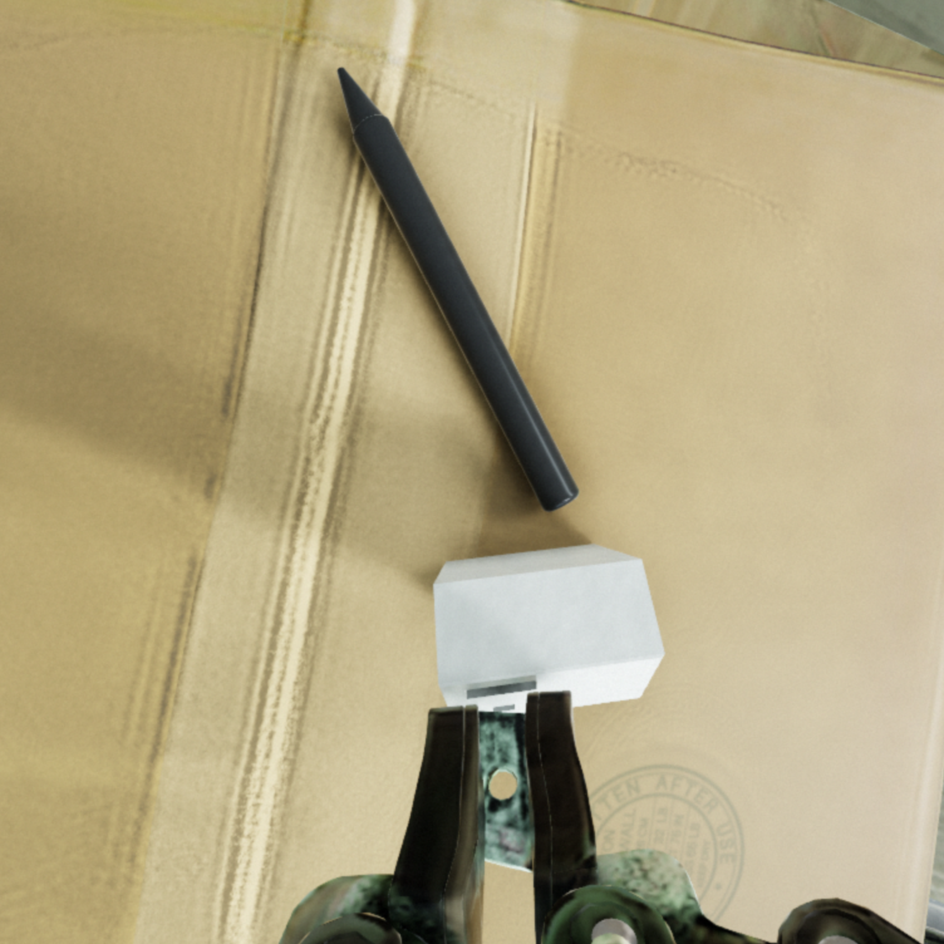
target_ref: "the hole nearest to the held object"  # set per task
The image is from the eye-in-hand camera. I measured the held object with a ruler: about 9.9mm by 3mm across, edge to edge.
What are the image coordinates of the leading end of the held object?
(500,709)
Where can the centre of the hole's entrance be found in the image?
(501,689)
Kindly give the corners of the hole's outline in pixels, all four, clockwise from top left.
(464,690), (537,680), (536,689), (466,699)
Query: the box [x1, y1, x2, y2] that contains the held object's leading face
[472, 705, 527, 714]
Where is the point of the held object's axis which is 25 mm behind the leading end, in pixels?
(506,871)
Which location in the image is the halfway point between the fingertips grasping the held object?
(500,744)
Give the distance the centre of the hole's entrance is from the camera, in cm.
12.4 cm
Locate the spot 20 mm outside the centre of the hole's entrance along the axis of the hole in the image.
(514,813)
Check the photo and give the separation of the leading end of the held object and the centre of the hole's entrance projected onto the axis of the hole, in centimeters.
0.30 cm
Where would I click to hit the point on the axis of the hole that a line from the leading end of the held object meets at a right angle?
(503,707)
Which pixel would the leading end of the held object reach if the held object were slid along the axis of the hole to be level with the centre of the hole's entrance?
(499,692)
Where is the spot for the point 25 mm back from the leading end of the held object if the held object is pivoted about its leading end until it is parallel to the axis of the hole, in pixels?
(516,871)
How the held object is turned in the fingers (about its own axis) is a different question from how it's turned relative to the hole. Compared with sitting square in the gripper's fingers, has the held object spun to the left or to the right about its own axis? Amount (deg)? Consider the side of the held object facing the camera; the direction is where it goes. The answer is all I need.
right, 1 deg
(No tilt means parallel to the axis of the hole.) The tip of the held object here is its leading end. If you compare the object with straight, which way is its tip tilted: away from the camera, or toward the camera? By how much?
Away from the camera, 5 degrees
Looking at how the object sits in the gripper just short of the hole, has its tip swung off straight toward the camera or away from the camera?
Its tip has swung 5° away from the camera.
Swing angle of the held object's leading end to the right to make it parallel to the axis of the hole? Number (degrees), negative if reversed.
-4
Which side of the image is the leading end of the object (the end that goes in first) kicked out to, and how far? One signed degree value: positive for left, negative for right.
-4°
